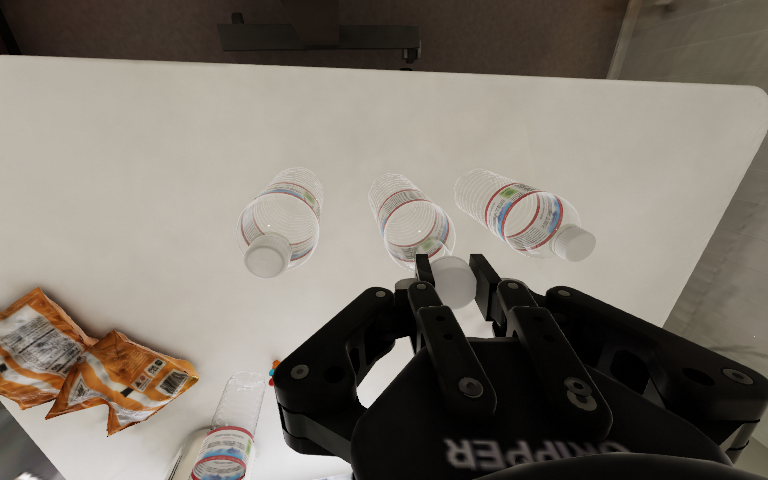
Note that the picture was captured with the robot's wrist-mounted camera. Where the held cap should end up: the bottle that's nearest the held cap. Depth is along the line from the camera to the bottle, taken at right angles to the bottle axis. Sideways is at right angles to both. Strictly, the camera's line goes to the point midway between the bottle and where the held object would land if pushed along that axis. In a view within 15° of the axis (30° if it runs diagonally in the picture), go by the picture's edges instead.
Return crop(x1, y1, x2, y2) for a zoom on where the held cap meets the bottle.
crop(370, 180, 520, 330)
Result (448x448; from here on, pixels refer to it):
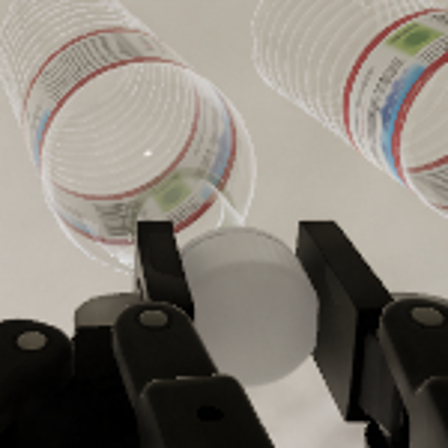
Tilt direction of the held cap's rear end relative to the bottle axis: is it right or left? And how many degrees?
7° left
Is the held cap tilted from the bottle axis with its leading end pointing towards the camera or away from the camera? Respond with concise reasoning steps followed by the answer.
If it were straight, the held cap would be seen about 39° from end-on
It's seen about 29° from end-on
Its rear end leans 39 - 29 = 10° towards the camera, so its leading end points away from the camera
Answer: away
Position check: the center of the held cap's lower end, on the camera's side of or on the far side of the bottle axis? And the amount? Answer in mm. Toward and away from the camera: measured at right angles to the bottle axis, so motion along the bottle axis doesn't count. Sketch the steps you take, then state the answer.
Leading end at [232, 290], bottle at [182, 220]
Gap along the axis ≈ 53.9 mm
Pushed straight on, it lands at [154, 180]
Its miss has a component of 48.8 px towards the camera
Scale that way ≈ 3.27 px/mm
Offset = 48.8 / 3.27 = 14.9 mm
Answer: 14.9 mm to the camera's side
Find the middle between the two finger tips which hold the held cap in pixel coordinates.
[231, 263]
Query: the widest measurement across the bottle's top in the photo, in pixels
112
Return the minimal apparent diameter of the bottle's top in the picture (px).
93
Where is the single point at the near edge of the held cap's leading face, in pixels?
[195, 235]
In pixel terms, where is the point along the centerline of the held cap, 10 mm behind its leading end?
[242, 314]
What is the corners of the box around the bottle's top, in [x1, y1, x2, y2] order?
[128, 170, 236, 268]
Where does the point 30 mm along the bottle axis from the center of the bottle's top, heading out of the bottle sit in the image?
[223, 278]
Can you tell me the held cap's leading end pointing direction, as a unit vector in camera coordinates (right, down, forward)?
[0.04, -0.33, 0.94]
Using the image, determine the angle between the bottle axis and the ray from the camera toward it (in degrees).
33
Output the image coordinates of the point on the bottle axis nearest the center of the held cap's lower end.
[265, 337]
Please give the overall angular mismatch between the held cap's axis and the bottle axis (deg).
13
